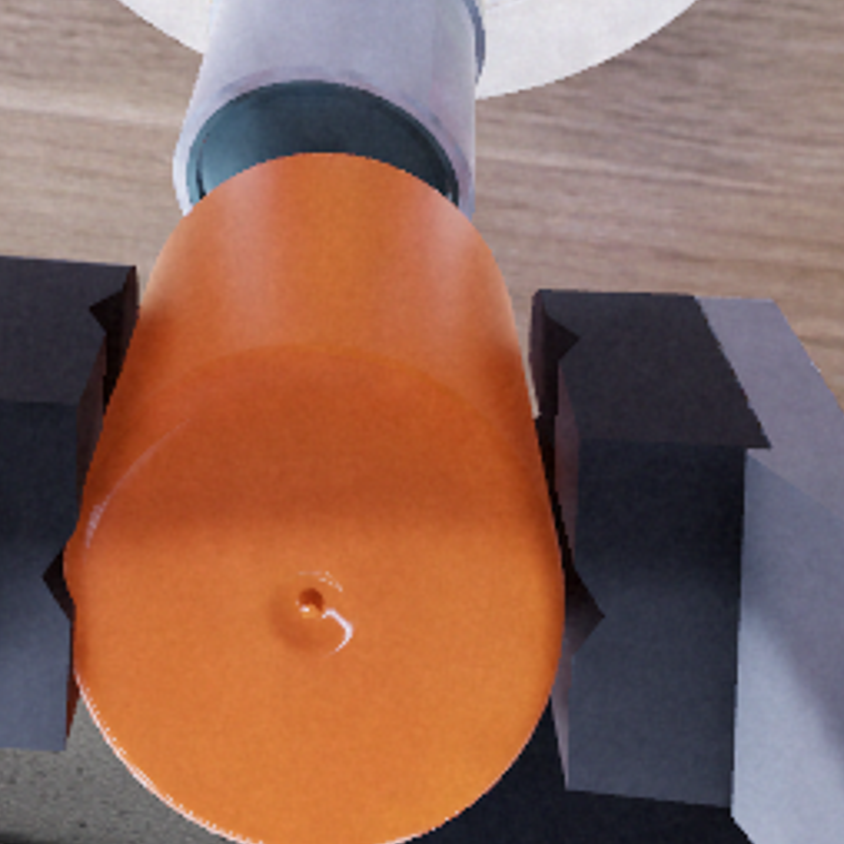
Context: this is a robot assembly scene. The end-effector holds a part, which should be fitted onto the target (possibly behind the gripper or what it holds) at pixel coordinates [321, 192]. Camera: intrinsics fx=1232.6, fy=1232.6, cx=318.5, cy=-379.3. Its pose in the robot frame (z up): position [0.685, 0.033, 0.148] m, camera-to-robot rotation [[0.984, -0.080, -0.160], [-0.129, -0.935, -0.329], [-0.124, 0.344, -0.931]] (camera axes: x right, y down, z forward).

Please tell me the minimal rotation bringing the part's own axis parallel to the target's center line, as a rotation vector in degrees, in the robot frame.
[19, -7, 0]

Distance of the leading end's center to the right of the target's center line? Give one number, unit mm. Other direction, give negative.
2.0

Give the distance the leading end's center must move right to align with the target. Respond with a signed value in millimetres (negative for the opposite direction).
-2.0

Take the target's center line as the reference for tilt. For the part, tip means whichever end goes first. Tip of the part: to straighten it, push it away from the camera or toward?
Toward

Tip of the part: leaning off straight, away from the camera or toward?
Away

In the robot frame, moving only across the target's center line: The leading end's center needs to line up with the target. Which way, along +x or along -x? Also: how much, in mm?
-x, 1.8 mm

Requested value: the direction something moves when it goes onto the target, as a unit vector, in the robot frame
[0.00, 0.00, -1.00]

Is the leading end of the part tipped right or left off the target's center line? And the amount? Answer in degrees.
left, 2.1°

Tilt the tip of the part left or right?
Right

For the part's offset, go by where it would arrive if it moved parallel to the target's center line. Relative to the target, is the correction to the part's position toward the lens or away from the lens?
Toward the lens

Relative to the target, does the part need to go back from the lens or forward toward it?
Forward toward the lens, 0.6 mm.
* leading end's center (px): [326, 338]
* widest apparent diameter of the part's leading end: 379 px
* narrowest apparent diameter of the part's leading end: 367 px
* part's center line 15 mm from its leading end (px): [317, 487]
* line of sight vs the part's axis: 30.3°
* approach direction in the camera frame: [0.12, -0.34, 0.93]
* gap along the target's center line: 12.3 mm
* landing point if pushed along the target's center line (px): [344, 203]
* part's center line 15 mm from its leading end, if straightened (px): [297, 561]
